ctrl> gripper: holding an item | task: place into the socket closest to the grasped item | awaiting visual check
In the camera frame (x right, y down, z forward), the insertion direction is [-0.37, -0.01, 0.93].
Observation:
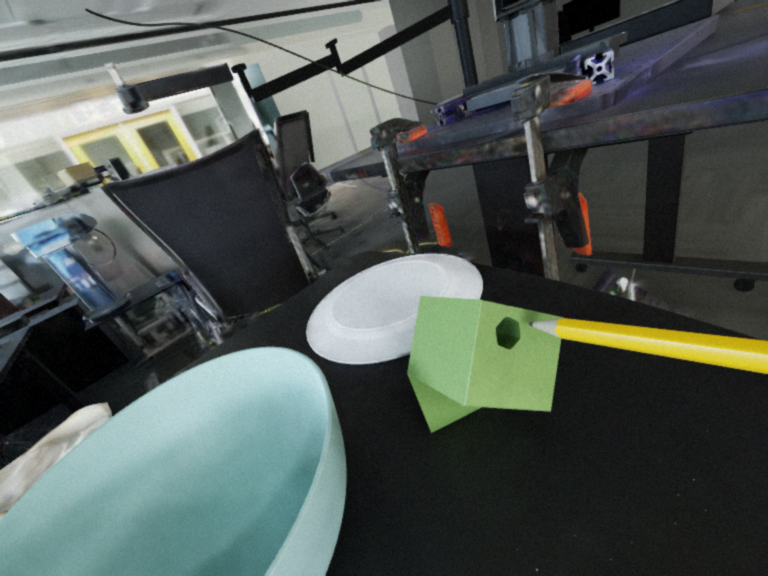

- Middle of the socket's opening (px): (508, 333)
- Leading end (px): (529, 323)
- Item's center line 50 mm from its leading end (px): (681, 345)
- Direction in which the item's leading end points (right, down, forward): [-0.44, -0.02, 0.90]
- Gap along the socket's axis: 4.3 mm
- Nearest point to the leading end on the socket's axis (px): (515, 334)
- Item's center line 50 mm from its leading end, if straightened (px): (673, 343)
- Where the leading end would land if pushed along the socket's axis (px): (521, 322)

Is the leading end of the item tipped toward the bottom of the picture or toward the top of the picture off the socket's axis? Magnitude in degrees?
0°

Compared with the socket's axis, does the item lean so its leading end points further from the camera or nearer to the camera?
Nearer

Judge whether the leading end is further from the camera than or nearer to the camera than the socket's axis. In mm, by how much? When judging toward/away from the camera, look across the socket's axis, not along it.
Further, 6.4 mm

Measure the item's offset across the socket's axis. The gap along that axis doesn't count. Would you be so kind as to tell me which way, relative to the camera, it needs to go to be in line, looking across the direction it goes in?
Toward the camera
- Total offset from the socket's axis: 8.3 mm
